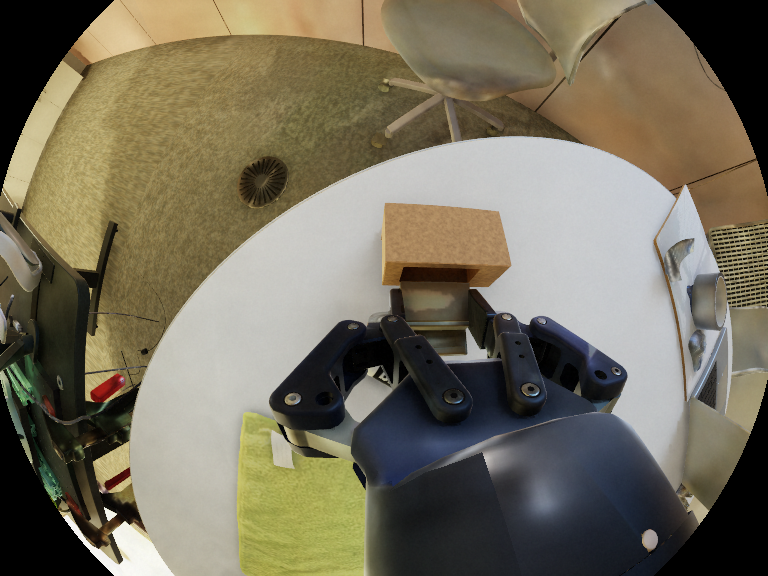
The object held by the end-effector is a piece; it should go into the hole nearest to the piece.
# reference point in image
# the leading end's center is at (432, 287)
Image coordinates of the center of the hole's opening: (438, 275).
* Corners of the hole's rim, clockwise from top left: (403, 266), (480, 269), (467, 283), (399, 281)
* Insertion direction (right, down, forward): [-0.01, -0.93, 0.36]
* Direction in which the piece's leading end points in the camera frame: [0.00, -0.92, 0.38]
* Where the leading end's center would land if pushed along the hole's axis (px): (432, 282)
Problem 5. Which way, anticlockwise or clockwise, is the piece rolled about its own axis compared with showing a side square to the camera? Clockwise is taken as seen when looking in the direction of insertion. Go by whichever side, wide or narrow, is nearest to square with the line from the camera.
Clockwise
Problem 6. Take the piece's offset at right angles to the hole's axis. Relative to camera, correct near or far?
Near
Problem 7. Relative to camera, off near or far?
Far
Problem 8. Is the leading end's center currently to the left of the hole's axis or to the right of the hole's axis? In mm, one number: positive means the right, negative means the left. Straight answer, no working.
-4.3
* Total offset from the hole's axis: 10.3 mm
